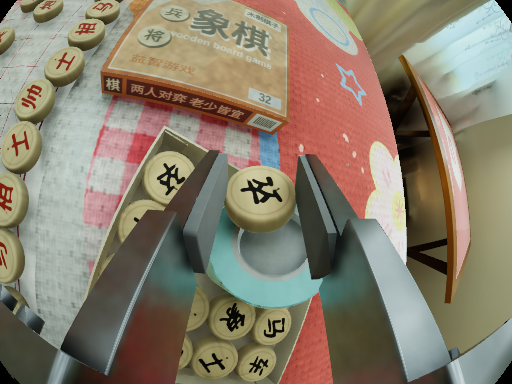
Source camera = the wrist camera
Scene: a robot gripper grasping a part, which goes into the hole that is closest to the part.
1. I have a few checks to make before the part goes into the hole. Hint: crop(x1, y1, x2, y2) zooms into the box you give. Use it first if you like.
crop(140, 120, 340, 320)
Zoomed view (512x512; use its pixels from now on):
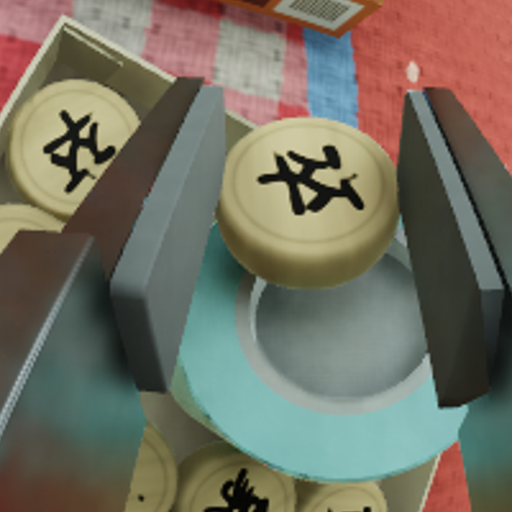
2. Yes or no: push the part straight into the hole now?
No. Swing the part's back end 4.4° left and 5.2° closer to the camera, pivoting on its leading end. Shift the part 5.9 mm right and 12.9 mm closer to the camera. Then push it straight in.
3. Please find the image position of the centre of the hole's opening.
[344, 306]
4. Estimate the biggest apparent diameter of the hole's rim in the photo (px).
188
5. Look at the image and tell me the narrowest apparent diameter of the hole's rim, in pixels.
174
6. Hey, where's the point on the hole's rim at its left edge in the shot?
[249, 307]
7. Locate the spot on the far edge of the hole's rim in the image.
[341, 224]
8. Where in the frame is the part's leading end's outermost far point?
[306, 157]
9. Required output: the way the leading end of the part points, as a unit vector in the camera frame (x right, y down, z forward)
[-0.02, 0.63, 0.78]
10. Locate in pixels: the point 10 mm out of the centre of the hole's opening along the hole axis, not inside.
[346, 282]
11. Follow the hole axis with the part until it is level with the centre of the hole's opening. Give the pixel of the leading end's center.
[307, 237]
